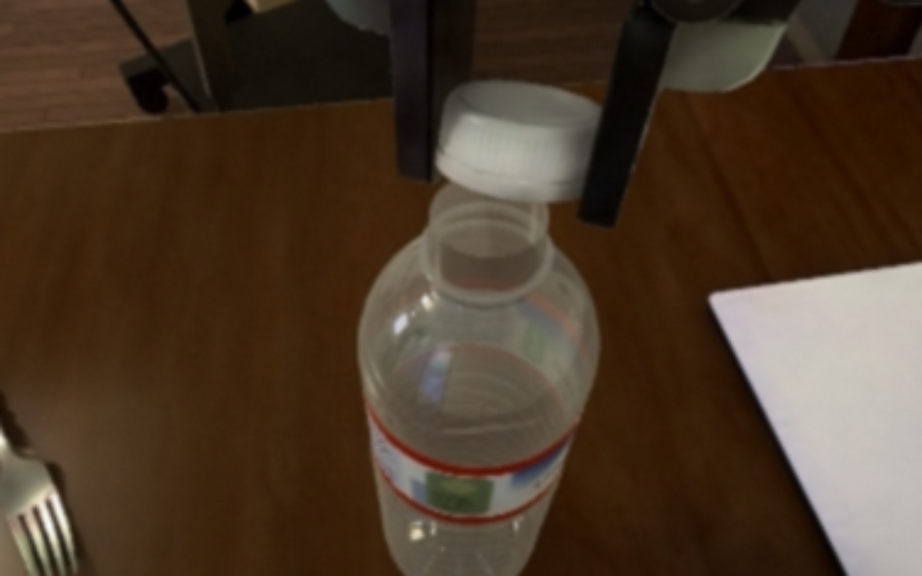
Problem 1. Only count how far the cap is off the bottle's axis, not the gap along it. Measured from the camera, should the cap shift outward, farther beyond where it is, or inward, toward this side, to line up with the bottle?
Outward
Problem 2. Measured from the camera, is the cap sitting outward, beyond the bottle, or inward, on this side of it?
Inward
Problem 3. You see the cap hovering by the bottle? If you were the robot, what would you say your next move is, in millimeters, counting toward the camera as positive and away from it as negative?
-7 mm
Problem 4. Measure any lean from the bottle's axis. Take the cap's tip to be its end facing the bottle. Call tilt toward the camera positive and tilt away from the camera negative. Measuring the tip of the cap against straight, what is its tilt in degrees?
+21°
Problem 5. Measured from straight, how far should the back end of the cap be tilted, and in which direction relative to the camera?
21°, toward the camera
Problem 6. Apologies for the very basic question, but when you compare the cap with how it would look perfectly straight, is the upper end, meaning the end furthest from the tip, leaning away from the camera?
Yes
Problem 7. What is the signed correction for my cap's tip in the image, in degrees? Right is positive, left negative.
5°
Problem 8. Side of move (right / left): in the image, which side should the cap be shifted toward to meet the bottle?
Left
